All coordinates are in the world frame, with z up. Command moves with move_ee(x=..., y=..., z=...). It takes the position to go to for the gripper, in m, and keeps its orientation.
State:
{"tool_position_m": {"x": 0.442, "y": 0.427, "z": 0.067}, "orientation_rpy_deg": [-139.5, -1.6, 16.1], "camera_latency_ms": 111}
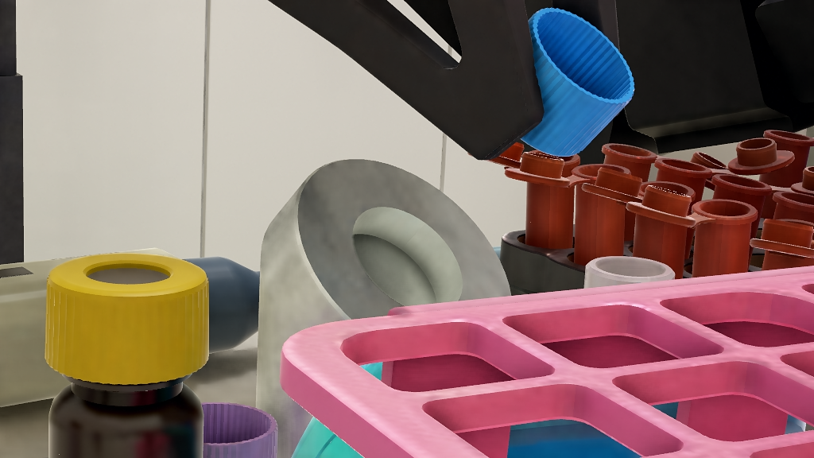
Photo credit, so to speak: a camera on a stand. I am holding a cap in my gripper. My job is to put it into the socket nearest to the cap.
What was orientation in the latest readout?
[-139.5, -1.6, 16.1]
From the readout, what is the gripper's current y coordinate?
0.427
